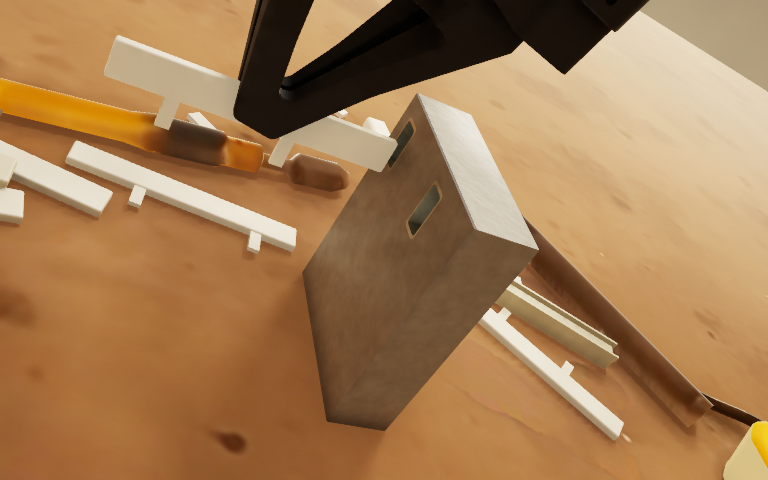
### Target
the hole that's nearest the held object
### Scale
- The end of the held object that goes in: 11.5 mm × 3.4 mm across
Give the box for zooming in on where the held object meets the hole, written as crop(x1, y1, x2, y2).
crop(300, 110, 450, 260)
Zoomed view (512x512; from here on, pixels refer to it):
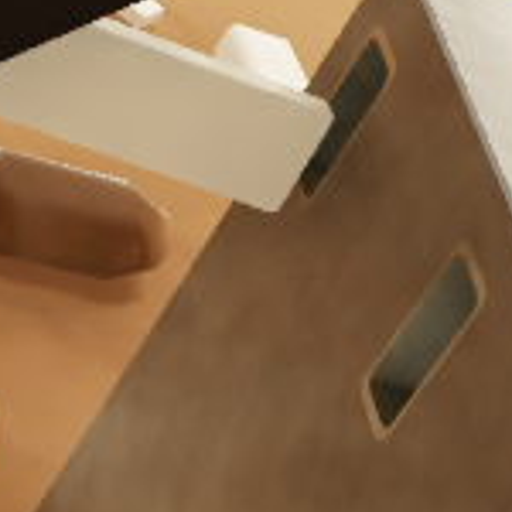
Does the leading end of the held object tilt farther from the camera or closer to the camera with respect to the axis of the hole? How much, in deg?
1° closer
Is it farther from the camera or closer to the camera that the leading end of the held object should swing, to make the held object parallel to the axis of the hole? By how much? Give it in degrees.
1° farther
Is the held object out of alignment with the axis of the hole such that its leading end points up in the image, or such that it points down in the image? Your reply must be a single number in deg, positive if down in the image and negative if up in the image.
0
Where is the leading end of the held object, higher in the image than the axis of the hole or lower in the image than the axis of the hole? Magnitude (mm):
4.7 mm lower
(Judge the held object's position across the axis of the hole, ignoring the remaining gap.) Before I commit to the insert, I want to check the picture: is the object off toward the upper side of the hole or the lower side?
It's off toward the lower side in the picture.
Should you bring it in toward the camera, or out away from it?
Out away from it
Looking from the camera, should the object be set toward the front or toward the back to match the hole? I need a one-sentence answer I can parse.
It should be set toward the back.
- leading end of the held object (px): (303, 158)
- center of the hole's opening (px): (340, 118)
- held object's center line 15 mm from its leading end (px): (160, 106)
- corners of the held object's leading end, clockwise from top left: (330, 98), (338, 119), (277, 218), (270, 197)
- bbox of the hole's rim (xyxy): [292, 32, 391, 202]
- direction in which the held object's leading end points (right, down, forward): [0.86, 0.26, 0.44]
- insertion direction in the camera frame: [0.85, 0.26, 0.46]
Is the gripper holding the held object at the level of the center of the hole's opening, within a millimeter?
no
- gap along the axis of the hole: 3.4 mm
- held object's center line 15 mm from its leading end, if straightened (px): (161, 107)
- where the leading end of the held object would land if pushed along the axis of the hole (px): (334, 170)
